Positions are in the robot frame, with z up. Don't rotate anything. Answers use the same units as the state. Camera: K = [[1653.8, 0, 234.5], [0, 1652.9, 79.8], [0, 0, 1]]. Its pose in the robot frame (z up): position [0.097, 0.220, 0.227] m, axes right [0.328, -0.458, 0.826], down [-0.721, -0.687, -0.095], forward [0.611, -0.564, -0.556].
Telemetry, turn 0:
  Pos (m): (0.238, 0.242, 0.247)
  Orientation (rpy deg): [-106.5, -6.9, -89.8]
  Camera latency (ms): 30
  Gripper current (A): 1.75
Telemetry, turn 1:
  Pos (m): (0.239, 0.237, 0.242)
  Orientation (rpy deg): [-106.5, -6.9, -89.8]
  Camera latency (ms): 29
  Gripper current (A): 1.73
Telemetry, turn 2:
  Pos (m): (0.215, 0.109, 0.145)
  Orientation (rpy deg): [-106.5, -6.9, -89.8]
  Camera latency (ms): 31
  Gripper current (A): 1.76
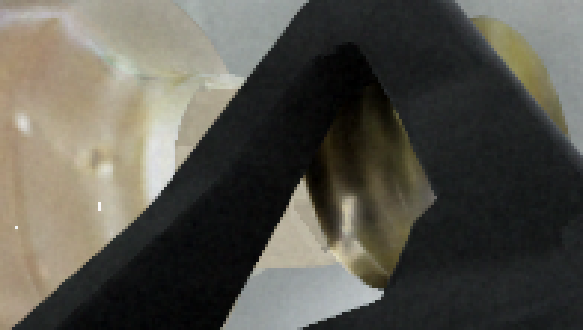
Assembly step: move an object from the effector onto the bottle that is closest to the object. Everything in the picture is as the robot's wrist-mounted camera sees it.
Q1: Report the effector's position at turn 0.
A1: (0.238, 0.242, 0.247)
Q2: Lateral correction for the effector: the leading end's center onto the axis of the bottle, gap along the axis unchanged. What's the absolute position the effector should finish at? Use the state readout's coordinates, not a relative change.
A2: (0.215, 0.110, 0.145)
